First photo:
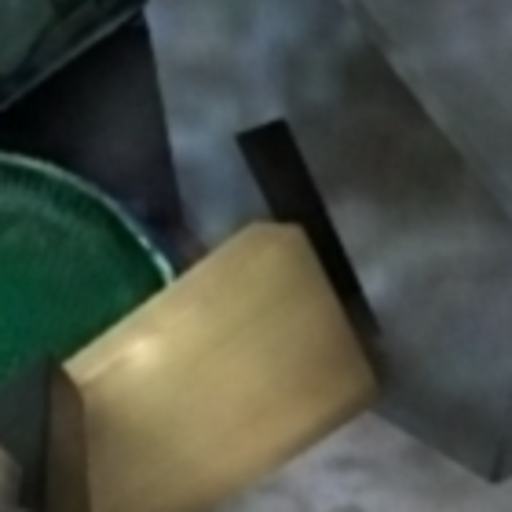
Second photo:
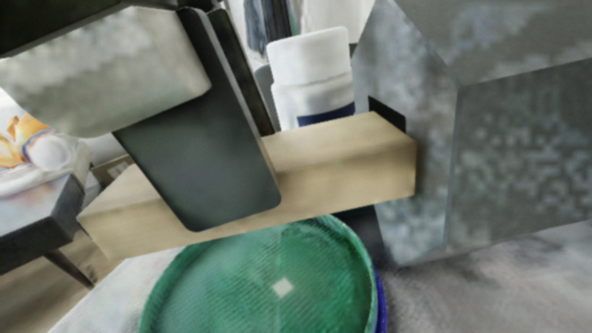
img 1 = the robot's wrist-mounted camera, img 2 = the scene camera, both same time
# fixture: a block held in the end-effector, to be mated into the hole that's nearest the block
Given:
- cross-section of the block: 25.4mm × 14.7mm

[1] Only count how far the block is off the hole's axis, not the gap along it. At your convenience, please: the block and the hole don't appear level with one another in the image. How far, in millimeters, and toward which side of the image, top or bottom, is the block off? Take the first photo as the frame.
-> Toward the bottom, 8 mm

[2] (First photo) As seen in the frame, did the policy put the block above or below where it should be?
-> Below

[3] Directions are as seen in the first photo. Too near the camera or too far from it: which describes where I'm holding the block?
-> Too far from it.

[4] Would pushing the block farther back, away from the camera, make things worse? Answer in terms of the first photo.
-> Yes

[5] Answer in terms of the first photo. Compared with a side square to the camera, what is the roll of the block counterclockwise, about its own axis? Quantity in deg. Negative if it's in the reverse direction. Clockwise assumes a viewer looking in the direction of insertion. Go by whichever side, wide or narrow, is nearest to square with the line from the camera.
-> -24

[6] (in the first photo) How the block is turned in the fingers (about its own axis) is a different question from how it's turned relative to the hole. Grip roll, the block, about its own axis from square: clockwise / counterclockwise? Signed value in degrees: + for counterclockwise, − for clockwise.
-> 3

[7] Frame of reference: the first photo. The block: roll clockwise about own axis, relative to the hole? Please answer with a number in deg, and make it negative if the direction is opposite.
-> 1

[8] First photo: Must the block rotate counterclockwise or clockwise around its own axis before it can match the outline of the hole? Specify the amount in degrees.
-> Counterclockwise, 1°

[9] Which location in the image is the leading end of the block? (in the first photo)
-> (320, 307)

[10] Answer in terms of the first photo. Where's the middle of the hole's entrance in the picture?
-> (307, 234)

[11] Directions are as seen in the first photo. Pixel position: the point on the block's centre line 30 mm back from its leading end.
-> (132, 440)

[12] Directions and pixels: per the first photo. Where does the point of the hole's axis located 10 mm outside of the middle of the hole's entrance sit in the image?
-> (236, 285)

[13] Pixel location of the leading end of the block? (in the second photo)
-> (392, 148)

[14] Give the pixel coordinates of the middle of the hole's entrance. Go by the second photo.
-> (384, 130)

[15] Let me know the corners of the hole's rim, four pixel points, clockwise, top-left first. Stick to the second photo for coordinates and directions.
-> (368, 94), (405, 116), (405, 173), (370, 138)

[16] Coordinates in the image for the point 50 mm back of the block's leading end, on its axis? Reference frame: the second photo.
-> (215, 187)

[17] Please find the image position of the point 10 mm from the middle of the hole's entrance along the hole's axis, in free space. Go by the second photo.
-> (352, 137)

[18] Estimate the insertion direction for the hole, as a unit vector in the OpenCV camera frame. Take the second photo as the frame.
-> [0.98, -0.22, -0.02]

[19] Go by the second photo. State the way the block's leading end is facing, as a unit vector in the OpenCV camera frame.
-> [0.98, -0.22, 0.00]

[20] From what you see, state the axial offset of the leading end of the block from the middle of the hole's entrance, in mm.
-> 2 mm

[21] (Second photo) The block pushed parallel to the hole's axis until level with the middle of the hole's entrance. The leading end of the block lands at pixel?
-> (398, 146)

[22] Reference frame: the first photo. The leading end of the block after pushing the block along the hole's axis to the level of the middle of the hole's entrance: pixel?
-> (332, 299)
